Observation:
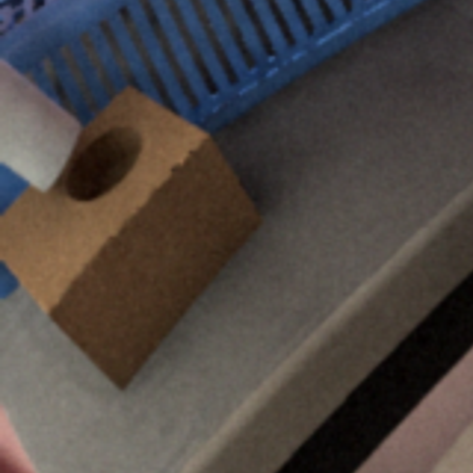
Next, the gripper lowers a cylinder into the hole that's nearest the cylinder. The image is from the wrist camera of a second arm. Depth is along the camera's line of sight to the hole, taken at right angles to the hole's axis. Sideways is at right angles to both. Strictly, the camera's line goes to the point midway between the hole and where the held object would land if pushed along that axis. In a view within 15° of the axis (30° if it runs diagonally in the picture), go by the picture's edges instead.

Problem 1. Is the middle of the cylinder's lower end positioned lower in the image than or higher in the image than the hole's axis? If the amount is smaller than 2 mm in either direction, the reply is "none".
Lower
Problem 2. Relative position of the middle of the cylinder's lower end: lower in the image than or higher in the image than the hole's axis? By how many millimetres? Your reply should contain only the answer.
9.5 mm lower
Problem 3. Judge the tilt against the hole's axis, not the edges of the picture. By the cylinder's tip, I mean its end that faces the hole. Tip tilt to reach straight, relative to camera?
15° away from the camera.
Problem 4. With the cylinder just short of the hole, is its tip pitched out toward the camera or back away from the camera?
Out toward the camera
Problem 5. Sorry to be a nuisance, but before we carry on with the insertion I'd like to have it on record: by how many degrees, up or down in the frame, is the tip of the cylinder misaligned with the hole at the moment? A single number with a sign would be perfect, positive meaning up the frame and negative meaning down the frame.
+19°
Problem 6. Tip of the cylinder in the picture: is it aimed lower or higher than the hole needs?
higher
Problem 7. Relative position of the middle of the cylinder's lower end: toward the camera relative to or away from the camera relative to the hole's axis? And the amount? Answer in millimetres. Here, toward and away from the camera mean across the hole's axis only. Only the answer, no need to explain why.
8.1 mm away
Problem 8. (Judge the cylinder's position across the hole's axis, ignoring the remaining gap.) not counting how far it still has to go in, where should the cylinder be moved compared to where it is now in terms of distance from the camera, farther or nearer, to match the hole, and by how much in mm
nearer, 8.1 mm
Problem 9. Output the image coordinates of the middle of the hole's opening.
(103, 162)
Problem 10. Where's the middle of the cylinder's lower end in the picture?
(61, 157)
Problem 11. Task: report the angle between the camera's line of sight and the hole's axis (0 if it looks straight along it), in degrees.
61
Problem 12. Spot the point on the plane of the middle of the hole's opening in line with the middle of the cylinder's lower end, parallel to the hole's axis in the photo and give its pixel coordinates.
(72, 172)
